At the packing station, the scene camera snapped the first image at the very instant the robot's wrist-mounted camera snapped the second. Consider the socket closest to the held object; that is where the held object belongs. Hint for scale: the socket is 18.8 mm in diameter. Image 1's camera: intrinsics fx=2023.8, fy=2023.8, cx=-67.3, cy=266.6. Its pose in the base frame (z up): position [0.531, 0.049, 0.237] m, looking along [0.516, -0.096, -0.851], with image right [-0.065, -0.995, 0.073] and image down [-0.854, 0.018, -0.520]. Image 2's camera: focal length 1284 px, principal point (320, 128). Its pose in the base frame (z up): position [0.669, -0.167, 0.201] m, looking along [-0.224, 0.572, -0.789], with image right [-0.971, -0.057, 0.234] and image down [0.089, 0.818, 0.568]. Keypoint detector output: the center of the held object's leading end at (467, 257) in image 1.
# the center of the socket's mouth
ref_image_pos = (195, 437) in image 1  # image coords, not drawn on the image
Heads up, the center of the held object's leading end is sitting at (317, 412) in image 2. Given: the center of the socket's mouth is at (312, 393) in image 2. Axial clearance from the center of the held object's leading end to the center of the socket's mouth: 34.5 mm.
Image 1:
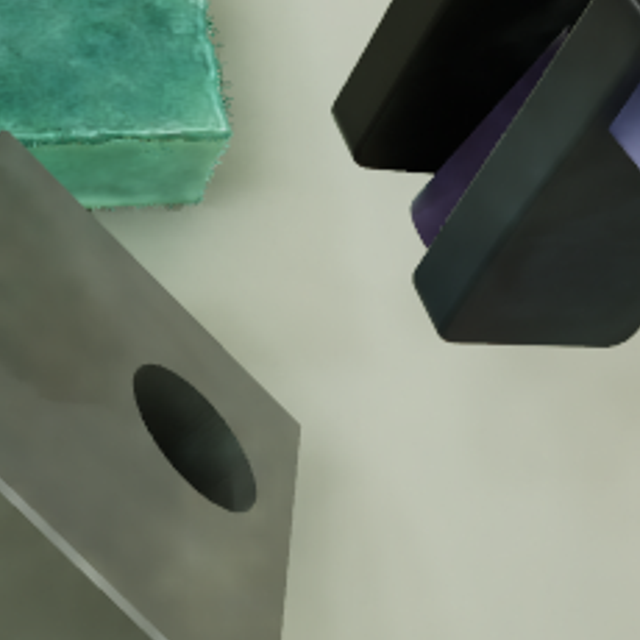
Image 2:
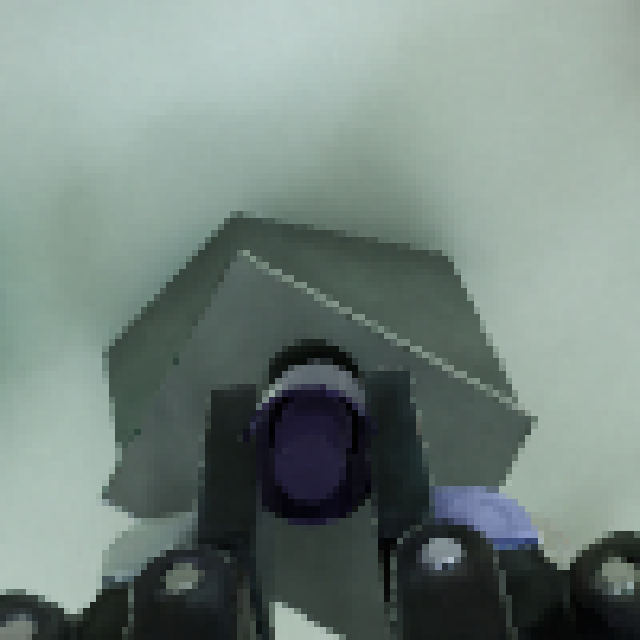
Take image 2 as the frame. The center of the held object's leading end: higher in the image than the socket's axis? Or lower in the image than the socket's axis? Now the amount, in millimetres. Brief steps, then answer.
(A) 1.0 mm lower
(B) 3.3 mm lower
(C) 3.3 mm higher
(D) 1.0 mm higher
Leading end at (317, 412), socket at (312, 393)
Gap along the axis ≈ 34.5 mm
Pushed straight in, it lands at (323, 388)
Its miss has a component of 5.6 px toward the top of the picture
Scale that way ≈ 5.74 px/mm
Offset = 5.6 / 5.74 = 1.0 mm
Answer: D

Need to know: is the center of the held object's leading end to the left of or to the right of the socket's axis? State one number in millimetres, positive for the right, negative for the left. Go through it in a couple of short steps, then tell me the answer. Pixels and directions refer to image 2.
Leading end at (317, 412), socket at (312, 393)
Gap along the axis ≈ 34.5 mm
Pushed straight in, it lands at (323, 388)
Its miss has a component of 11.2 px to the right
Scale that way ≈ 5.65 px/mm
Offset = 11.2 / 5.65 = 2.0 mm
Answer: +2.0

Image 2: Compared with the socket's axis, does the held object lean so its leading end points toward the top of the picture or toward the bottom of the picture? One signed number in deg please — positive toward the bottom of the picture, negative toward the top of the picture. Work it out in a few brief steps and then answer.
Leading end at (317, 412)
20 mm back along its center line: (311, 450)
If it were straight, that would be at (312, 430)
The difference has a component of 19.6 px toward the bottom of the picture
At about 7.56 px/mm, that's 19.6 / 7.56 = 2.6 mm
Its tail end leans asin(2.6 / 20) = 7° that way, so its leading end points toward the top of the picture
Answer: -7
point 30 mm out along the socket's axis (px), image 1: (419, 266)
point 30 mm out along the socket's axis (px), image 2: (305, 415)
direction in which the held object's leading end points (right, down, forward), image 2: [0.04, -0.03, 1.00]
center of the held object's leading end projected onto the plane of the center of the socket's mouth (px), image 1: (206, 454)

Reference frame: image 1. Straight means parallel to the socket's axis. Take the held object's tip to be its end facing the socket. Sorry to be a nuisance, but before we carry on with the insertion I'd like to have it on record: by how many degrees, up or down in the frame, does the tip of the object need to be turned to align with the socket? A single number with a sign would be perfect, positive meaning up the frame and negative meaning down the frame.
+5°

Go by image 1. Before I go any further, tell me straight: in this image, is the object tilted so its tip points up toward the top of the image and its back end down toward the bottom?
No
